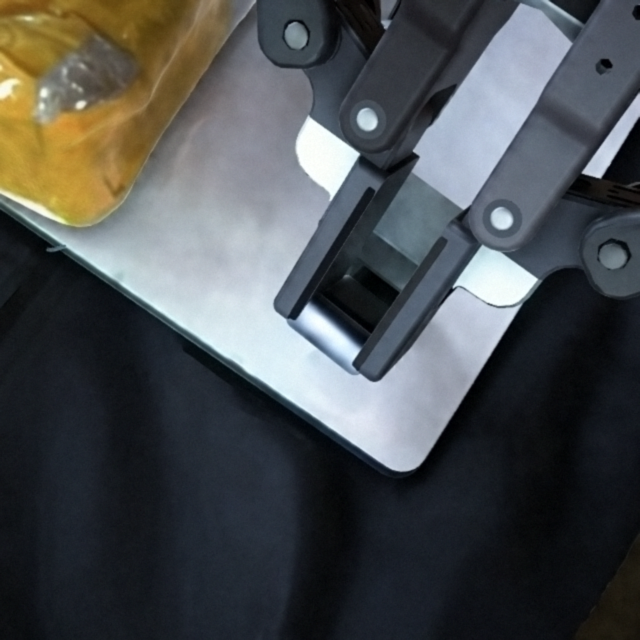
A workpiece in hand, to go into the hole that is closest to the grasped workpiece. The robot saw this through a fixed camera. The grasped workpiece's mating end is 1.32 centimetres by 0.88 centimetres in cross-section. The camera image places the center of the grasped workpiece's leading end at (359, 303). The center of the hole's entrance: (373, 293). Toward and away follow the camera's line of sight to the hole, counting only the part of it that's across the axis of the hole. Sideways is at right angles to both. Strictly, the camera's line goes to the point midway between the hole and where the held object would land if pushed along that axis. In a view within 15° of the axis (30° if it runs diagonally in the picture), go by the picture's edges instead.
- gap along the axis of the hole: 11 mm
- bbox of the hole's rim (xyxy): [341, 260, 407, 324]
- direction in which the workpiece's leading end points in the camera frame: [0.30, -0.27, 0.91]
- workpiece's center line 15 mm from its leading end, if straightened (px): (326, 340)

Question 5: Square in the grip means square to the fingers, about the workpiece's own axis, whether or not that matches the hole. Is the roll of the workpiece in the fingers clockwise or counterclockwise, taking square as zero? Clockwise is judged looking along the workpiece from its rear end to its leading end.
clockwise

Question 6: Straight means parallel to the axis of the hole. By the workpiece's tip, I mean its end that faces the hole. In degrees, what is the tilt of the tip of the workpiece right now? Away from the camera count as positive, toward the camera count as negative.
+22°
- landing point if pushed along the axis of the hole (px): (381, 279)

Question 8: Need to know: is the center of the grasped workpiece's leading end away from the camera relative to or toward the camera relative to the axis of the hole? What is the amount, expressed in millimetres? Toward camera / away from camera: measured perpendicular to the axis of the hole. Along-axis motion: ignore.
toward, 5 mm

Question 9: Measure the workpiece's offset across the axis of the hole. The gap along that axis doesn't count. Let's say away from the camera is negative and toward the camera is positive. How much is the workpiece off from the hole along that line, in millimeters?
+5 mm
